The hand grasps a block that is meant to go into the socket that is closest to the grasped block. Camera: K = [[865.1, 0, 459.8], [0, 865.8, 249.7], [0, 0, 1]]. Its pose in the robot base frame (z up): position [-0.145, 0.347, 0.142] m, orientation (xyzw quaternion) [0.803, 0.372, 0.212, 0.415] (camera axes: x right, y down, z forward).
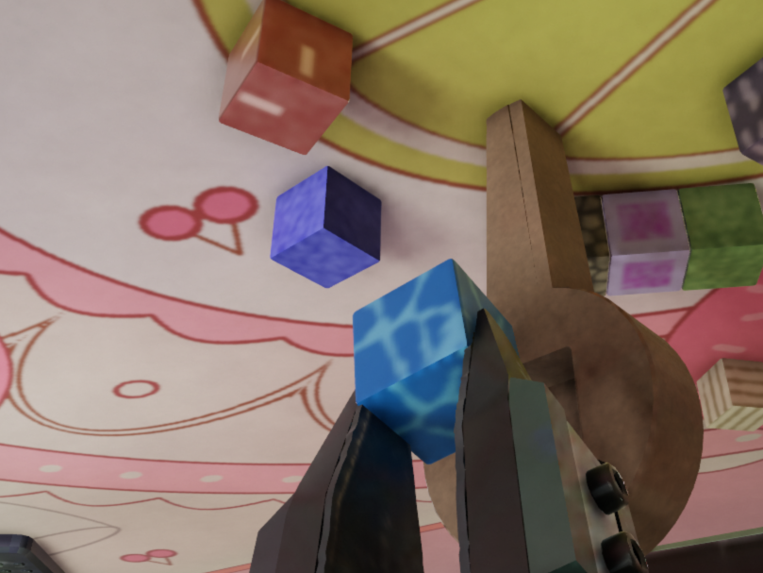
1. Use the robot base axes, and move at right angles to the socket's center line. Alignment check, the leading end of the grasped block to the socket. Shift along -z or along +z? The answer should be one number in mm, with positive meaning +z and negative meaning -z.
-2.5
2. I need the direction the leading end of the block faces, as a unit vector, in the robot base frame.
[0.97, -0.13, 0.19]
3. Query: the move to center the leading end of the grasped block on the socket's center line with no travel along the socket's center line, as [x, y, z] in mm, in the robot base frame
[0.0, -1.7, -2.5]
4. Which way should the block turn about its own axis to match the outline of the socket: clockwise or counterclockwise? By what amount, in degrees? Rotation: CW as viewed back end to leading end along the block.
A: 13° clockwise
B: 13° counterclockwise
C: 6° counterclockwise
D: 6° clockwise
A
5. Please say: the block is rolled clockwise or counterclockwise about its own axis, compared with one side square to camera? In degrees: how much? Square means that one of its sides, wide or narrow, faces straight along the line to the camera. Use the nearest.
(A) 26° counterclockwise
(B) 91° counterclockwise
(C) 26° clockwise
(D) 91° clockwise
C
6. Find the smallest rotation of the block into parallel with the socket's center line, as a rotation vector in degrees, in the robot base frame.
[0, 11, 7]
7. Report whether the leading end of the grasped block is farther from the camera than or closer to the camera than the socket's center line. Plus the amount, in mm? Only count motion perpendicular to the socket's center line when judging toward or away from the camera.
closer, 2.9 mm
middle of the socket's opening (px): (527, 416)
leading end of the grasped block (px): (472, 394)
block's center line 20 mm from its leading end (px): (404, 327)
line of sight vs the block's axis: 46°
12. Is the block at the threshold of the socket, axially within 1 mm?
no
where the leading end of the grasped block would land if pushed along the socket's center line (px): (536, 426)
